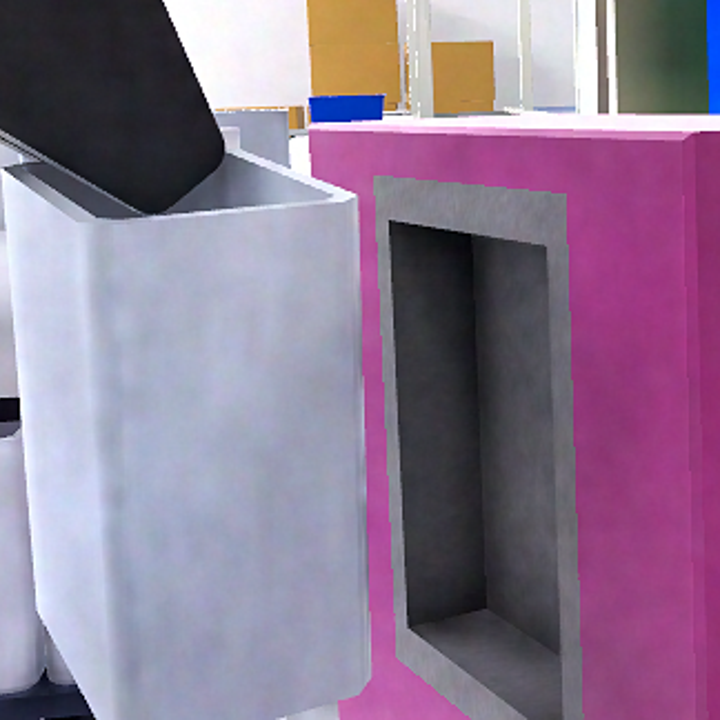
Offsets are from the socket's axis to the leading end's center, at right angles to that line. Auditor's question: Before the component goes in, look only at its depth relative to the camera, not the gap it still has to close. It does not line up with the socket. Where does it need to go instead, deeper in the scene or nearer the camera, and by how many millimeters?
Nearer the camera, 3.8 mm
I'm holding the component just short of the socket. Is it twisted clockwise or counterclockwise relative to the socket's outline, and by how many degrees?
Clockwise, 6 degrees.
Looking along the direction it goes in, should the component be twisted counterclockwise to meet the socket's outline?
Yes.
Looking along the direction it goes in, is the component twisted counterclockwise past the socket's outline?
No.
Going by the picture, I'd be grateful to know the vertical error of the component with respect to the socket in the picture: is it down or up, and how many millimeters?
Up, 9.0 mm
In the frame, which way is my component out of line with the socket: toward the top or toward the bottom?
top
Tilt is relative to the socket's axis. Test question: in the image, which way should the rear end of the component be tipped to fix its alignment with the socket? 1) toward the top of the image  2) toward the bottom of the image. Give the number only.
1
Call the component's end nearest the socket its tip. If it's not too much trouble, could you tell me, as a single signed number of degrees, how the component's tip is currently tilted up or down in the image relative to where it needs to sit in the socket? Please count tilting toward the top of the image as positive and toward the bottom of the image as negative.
+2°
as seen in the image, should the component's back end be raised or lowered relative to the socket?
it should be raised.
